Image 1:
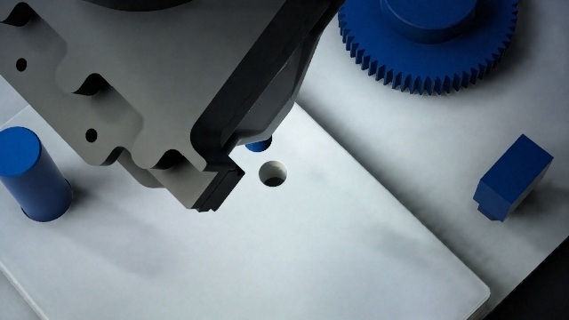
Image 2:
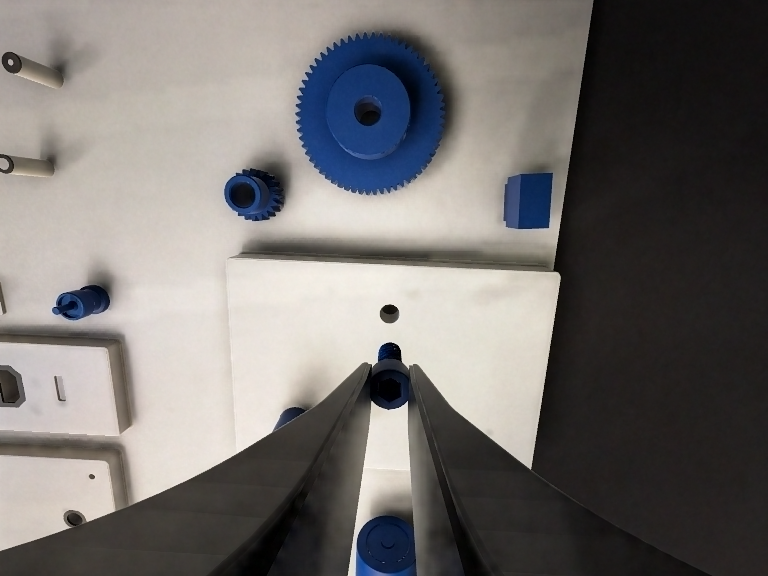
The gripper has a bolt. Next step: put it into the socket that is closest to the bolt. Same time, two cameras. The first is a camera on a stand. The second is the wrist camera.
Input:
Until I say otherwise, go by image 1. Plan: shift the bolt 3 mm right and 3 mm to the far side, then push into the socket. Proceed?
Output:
Yes. It's already straight, so go ahead.
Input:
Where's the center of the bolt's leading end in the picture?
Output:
(257, 139)
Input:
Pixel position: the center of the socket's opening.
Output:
(273, 173)
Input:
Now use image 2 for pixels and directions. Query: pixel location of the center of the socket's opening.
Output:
(389, 313)
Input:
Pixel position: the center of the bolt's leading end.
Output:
(389, 352)
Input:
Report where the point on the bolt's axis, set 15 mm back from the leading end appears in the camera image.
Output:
(389, 370)
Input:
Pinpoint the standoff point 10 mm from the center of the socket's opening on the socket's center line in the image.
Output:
(389, 320)
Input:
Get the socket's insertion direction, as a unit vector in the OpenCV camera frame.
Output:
[0.03, -0.22, 0.98]
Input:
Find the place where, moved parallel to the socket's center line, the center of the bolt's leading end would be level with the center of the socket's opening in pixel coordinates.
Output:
(390, 323)
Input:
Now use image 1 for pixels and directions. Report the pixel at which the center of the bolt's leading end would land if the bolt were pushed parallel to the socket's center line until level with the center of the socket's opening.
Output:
(264, 183)
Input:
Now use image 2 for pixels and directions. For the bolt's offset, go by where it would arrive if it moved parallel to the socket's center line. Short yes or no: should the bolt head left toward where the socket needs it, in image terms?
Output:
Yes
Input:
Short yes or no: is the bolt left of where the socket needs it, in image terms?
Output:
No
